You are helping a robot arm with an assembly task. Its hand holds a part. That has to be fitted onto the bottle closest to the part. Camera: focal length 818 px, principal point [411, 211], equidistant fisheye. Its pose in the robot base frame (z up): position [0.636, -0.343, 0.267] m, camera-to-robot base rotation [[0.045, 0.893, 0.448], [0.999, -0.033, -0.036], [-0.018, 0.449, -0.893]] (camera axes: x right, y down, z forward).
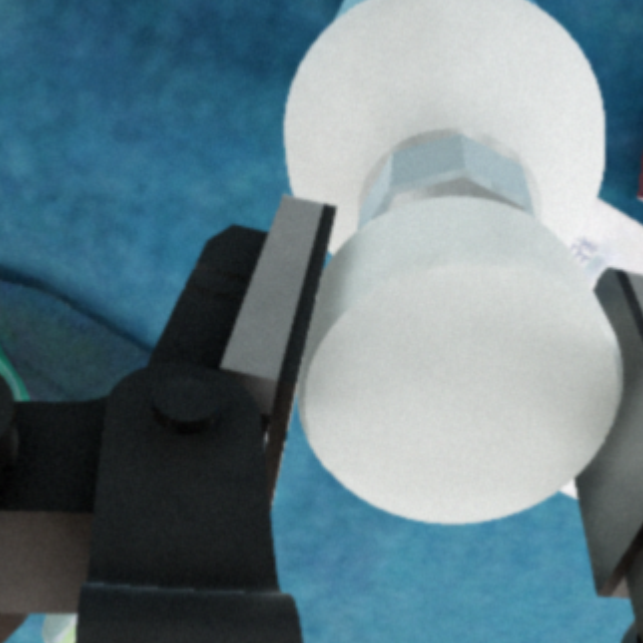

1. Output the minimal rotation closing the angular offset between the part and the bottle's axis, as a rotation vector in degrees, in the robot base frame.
[3, 6, 0]
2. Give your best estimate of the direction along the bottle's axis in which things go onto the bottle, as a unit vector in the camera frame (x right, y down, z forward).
[0.02, -0.45, 0.89]
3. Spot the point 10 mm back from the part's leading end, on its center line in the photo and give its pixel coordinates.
[457, 372]
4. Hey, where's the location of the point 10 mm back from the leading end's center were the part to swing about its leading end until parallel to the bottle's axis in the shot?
[453, 380]
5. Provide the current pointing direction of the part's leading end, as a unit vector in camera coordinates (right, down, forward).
[-0.03, -0.35, 0.93]
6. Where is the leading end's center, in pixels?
[451, 330]
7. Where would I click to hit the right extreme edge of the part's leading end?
[591, 319]
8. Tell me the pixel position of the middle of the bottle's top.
[451, 256]
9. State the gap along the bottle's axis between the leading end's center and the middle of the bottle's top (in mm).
26.5
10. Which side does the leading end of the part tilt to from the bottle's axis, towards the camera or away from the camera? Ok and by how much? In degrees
6° away
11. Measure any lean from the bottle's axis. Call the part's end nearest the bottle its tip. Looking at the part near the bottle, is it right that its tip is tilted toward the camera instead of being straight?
No
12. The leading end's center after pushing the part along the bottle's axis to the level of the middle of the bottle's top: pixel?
[447, 231]
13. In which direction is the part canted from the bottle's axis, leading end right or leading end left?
Left
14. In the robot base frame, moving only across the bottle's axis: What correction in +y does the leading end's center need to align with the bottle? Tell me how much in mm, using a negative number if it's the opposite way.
0.5
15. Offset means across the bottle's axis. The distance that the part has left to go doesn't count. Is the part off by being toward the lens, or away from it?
Toward the lens, 4.4 mm.
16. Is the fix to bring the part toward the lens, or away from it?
Away from the lens, 4.4 mm.
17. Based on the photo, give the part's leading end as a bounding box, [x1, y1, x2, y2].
[309, 196, 591, 444]
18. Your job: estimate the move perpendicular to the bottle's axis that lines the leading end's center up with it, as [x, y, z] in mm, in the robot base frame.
[4.4, 0.5, 0.0]
